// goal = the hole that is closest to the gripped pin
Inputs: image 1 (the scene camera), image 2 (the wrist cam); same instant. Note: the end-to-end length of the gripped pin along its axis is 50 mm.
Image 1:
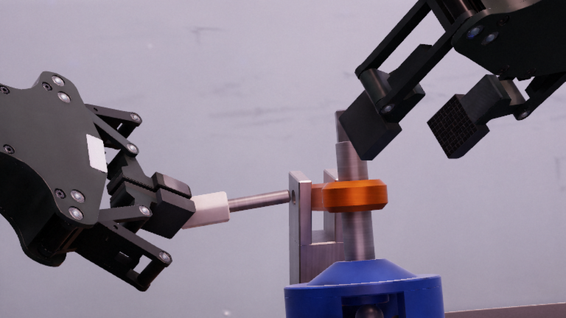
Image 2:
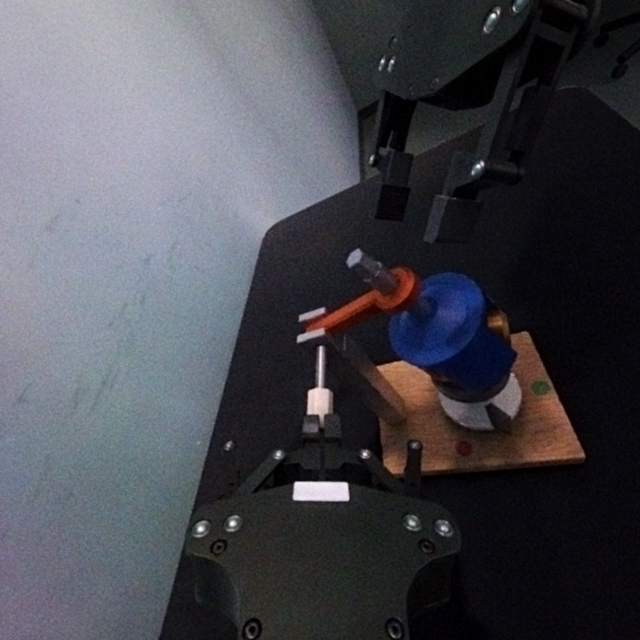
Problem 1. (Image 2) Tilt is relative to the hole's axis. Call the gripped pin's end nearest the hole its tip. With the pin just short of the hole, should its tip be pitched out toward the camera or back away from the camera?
Back away from the camera

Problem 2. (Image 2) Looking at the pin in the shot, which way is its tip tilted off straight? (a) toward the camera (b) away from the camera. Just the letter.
a

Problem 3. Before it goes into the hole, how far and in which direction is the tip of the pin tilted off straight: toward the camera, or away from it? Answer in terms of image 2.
8° toward the camera

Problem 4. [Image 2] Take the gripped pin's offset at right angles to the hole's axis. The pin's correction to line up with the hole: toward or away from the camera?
Away

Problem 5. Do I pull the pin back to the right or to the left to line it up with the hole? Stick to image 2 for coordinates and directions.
left

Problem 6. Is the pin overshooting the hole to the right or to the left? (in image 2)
right

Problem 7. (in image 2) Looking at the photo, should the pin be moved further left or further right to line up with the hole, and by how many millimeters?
Further left, 2 mm
